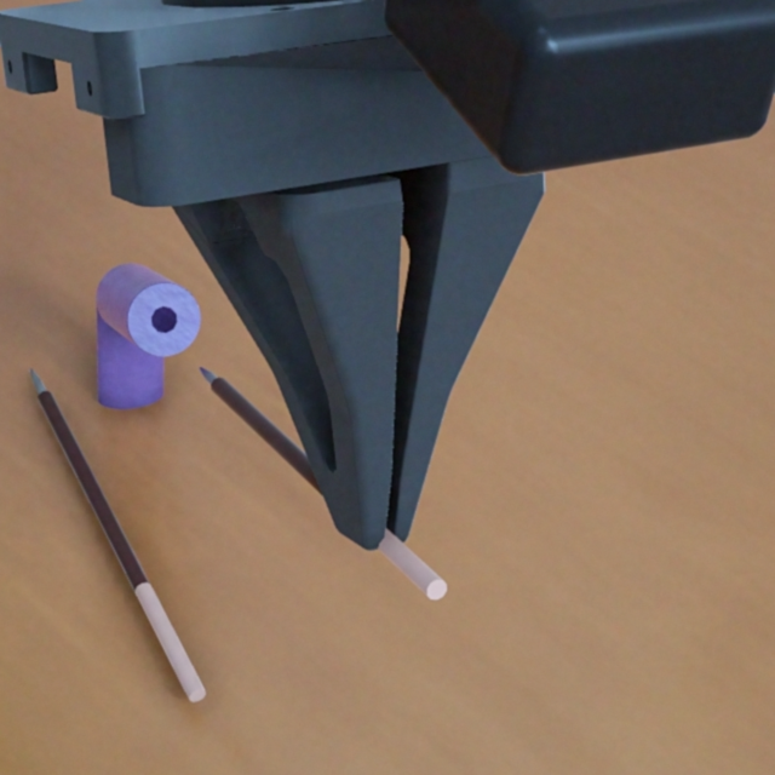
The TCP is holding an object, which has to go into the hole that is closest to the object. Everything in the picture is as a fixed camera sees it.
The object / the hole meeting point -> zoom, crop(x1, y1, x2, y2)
crop(110, 290, 260, 440)
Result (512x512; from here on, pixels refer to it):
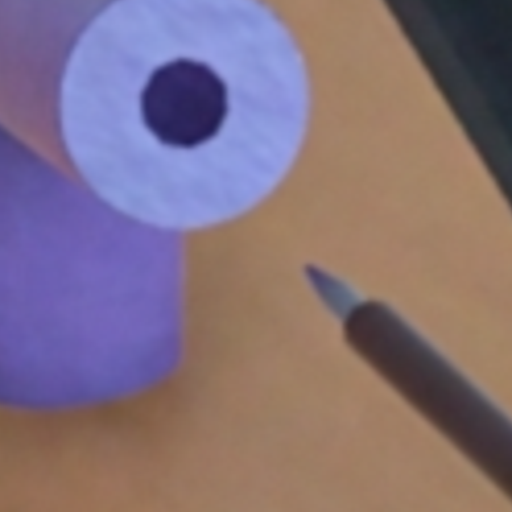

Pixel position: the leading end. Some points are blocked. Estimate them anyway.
[306, 267]

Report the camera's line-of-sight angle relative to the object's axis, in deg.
28

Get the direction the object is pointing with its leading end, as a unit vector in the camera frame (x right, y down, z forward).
[-0.42, -0.33, 0.84]

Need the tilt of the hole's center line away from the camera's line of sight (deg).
14

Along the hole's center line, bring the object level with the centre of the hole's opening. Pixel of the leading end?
[250, 227]

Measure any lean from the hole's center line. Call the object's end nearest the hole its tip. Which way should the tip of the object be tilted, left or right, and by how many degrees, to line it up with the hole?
Right, 8 degrees

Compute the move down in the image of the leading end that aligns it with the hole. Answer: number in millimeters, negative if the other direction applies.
-8.7

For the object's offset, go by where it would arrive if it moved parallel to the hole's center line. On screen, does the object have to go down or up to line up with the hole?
Up

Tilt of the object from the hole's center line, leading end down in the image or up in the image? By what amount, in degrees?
11° up

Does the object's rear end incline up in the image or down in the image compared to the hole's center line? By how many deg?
11° down
